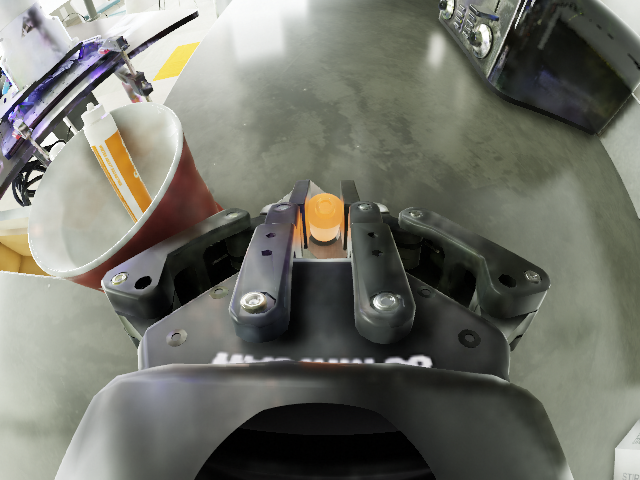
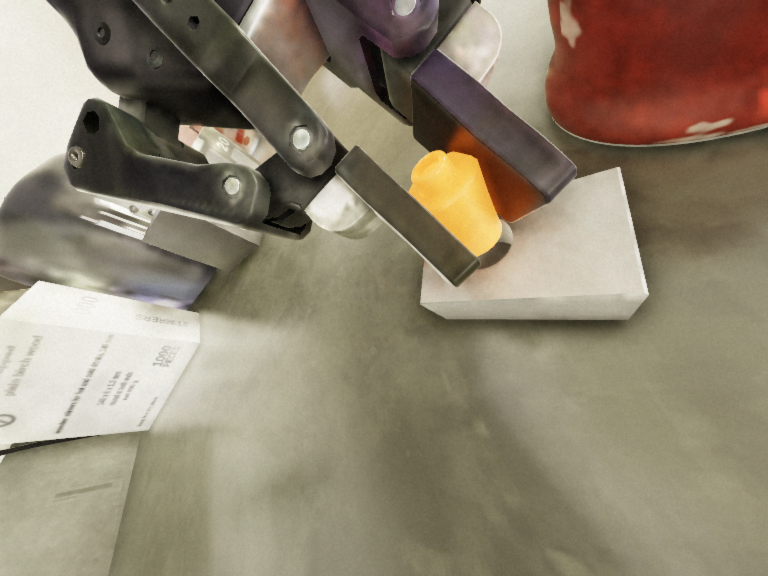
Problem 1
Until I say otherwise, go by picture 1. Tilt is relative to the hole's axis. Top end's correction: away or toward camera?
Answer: away

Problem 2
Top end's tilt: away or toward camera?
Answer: toward

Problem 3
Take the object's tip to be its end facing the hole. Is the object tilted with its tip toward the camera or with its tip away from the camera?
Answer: It's tilted 6° with its tip away from the camera.
